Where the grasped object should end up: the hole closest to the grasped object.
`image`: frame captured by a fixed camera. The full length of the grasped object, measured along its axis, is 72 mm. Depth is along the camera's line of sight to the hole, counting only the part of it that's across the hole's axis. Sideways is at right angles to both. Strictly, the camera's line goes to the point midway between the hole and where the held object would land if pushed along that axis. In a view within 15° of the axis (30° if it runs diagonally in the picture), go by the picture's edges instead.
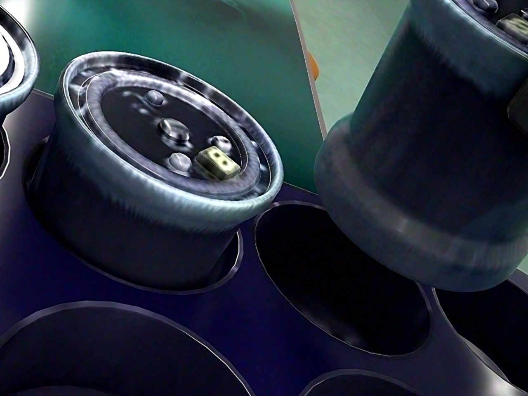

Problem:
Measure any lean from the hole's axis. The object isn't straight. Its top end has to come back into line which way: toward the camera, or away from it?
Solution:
away
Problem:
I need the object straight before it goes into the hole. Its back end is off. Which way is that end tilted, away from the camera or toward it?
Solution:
Toward the camera.
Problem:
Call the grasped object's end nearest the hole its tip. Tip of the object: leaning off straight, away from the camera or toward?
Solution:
Away
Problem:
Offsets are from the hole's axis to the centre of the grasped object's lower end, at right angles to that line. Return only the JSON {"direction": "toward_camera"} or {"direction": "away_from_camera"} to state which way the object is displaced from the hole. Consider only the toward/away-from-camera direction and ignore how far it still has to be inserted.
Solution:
{"direction": "toward_camera"}
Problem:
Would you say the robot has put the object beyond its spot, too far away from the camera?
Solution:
No
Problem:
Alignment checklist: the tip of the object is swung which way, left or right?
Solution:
right
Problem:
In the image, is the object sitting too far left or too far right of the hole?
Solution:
Right
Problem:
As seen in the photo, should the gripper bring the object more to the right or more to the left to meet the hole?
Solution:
It should bring it more to the left.
